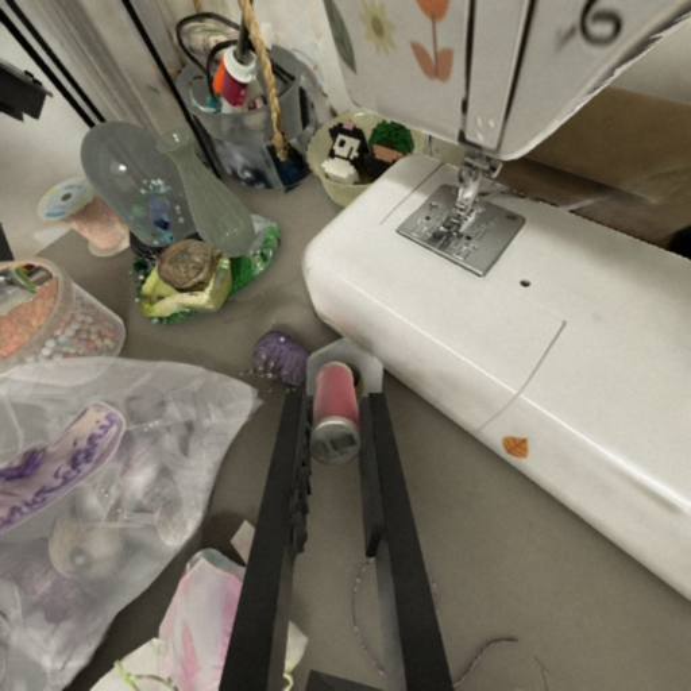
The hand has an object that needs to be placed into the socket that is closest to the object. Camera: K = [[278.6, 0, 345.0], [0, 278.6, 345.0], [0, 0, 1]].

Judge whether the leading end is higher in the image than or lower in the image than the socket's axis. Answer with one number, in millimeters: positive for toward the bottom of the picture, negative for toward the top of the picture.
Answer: -5.5
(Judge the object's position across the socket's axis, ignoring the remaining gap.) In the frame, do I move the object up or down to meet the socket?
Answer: down
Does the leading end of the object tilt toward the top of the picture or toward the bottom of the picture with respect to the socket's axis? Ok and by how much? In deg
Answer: up, 15°
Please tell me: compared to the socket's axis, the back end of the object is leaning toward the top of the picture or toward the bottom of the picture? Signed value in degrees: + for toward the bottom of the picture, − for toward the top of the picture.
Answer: +15
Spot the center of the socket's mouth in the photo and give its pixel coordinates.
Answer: (344, 383)
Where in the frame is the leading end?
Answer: (334, 378)
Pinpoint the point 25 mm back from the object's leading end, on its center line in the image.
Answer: (334, 400)
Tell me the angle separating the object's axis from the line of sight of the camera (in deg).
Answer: 26°
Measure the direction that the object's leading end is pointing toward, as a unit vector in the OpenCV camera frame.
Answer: [-0.04, -0.33, 0.94]
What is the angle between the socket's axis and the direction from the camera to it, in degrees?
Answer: 12°
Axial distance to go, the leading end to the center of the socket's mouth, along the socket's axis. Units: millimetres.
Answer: Hard to tell from nearly end-on: probably 5 to 23 mm. A side view would settle it.
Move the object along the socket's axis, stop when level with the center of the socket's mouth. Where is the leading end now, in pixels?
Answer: (334, 375)
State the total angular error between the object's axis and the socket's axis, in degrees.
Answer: 15°
